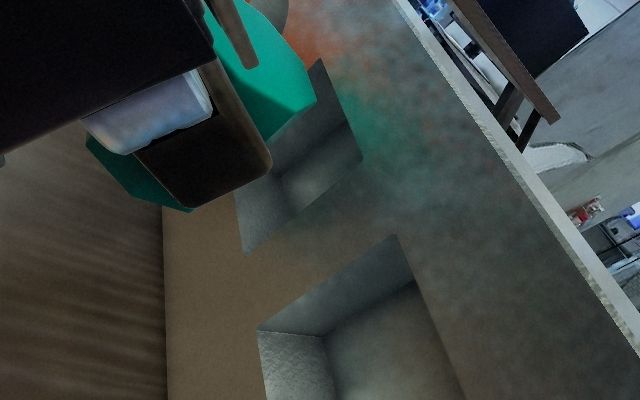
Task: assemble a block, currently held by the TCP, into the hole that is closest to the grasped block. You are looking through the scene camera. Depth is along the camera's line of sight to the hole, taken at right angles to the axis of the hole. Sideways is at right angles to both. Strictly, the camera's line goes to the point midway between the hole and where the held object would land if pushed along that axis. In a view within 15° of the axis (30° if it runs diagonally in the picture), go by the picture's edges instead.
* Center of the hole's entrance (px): (282, 156)
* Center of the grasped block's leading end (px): (259, 131)
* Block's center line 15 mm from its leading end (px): (213, 107)
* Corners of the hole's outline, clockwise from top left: (320, 56), (364, 159), (244, 258), (227, 154)
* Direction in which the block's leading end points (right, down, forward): [0.67, 0.28, 0.69]
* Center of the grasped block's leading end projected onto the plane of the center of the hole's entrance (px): (266, 134)
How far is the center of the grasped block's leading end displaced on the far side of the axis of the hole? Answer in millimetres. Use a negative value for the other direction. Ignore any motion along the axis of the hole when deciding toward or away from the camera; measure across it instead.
11.6
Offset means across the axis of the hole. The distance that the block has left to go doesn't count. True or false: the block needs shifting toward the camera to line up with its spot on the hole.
True
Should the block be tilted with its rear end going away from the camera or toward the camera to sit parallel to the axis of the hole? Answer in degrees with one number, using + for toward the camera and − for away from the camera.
-1.5
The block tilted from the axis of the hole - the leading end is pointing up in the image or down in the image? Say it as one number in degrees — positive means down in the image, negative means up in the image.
-0.2
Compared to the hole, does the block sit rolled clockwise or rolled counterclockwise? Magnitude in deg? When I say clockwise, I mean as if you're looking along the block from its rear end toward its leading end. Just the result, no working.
Clockwise, 1.2°
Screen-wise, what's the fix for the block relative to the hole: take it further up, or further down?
Take it further down on the screen.
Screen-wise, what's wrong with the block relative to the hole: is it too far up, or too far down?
It's too far up on the screen.
